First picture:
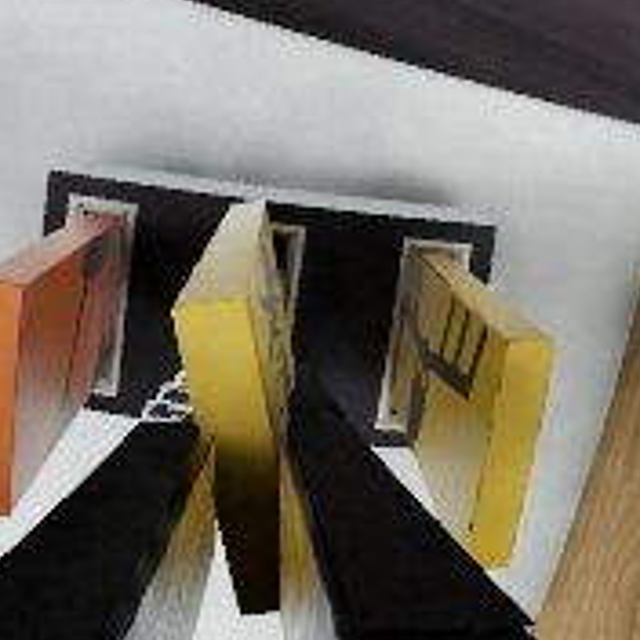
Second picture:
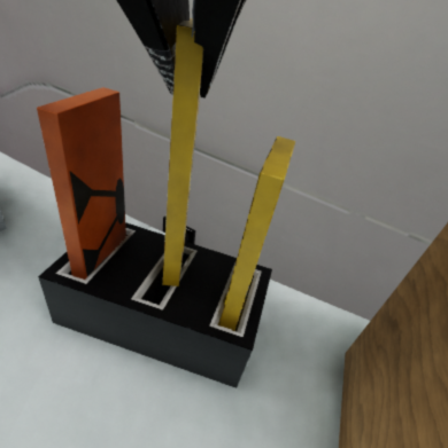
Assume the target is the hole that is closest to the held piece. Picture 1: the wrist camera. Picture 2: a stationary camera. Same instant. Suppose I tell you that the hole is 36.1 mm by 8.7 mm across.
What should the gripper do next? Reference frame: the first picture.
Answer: Turn the held piece 17° clockwise, as seen from its back end. Shift the held piece 1 mm left and 8 mm down in the image. Then push it straight in.

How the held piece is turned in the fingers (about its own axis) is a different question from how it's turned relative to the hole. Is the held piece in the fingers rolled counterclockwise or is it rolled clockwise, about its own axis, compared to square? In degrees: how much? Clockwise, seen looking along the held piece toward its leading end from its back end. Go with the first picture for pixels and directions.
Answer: Counterclockwise, 13°
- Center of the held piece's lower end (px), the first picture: (262, 284)
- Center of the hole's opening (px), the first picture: (257, 322)
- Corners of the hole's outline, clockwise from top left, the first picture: (243, 228), (295, 234), (272, 410), (222, 404)
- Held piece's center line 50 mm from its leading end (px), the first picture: (255, 352)
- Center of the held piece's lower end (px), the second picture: (174, 260)
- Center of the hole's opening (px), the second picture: (167, 272)
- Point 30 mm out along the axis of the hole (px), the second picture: (171, 218)
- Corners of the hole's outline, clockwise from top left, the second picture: (173, 245), (192, 251), (160, 305), (137, 297)
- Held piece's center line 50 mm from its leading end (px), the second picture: (183, 161)
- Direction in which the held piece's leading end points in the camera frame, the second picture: [-0.18, 0.76, 0.63]
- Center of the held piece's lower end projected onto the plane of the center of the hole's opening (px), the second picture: (174, 261)
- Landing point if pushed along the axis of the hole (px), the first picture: (262, 284)
